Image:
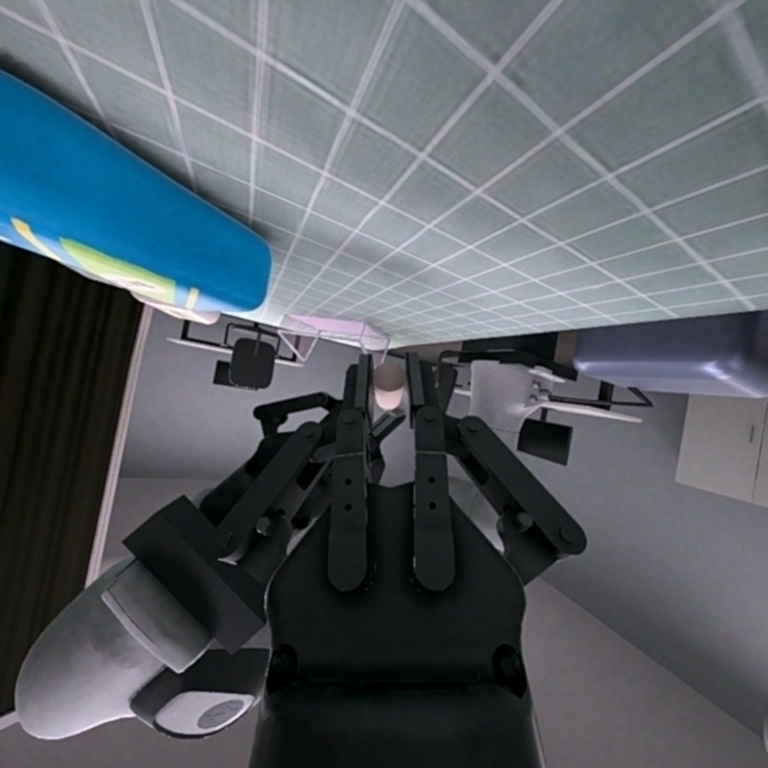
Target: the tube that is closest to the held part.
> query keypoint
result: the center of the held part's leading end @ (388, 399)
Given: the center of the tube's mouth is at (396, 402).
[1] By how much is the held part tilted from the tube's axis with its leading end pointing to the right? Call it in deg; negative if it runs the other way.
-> 4

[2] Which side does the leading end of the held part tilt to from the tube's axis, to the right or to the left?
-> right

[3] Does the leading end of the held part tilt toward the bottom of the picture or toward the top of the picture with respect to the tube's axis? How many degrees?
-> 31° down

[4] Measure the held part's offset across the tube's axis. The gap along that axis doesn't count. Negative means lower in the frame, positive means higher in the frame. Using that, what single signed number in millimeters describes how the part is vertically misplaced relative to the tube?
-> +2 mm

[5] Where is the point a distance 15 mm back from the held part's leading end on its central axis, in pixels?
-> (388, 387)

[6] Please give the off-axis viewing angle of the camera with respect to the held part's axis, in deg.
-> 28

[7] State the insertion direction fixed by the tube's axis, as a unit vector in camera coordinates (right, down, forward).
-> [-0.09, 0.00, 1.00]

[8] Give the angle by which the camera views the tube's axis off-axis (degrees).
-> 8

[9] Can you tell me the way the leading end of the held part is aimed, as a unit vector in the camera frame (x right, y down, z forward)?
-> [0.00, 0.51, 0.86]

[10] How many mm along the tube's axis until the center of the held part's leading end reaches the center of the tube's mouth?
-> Hard to tell when looking along the axis: probably 0 to 16 mm. A look from the side would settle it.

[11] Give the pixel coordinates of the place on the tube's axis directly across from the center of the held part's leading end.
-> (398, 402)

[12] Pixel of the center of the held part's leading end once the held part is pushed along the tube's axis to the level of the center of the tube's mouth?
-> (387, 398)
